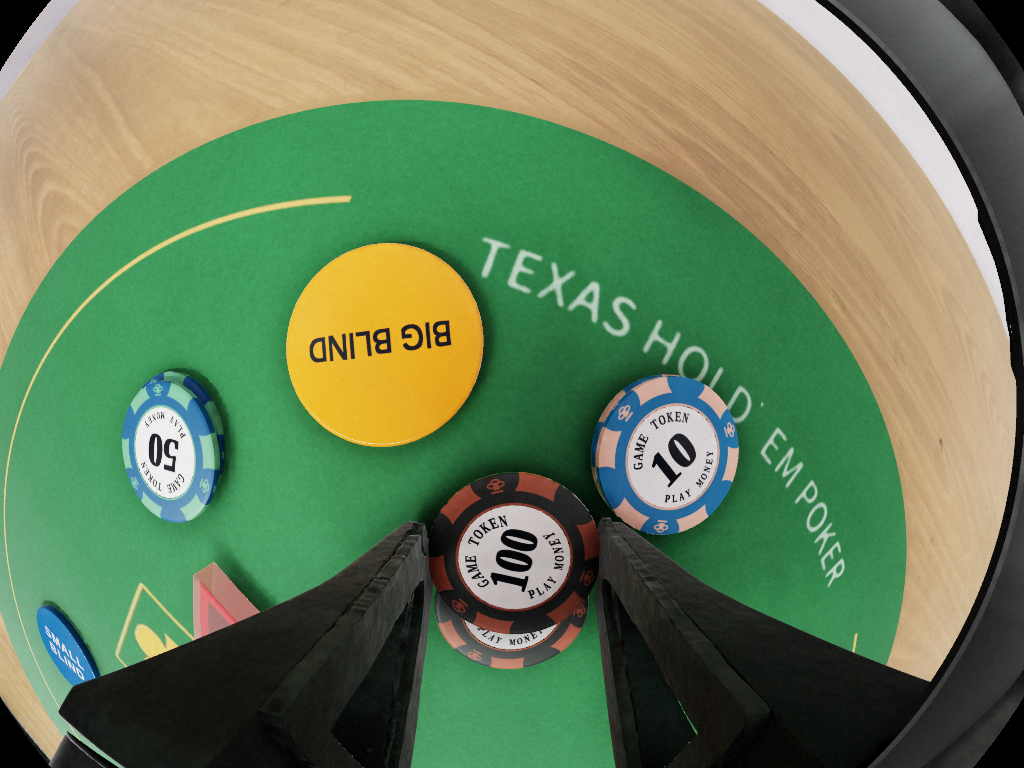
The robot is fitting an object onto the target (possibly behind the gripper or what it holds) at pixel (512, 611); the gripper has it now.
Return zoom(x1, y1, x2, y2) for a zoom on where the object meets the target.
zoom(300, 258, 810, 768)
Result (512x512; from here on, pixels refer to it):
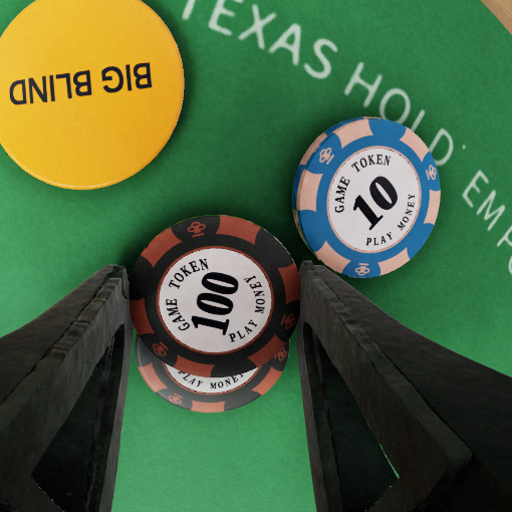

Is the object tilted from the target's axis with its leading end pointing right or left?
right

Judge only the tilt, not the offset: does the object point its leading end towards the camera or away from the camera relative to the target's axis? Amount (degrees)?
away, 6°

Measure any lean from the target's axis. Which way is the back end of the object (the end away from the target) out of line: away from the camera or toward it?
Toward it

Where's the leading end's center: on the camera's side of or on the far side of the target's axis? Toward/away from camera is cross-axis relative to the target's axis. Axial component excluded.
camera's side

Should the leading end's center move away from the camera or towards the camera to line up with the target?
away
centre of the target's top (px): (213, 354)
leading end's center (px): (215, 298)
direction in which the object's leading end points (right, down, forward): [0.00, 0.11, 0.99]
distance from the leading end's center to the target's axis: 17.5 mm
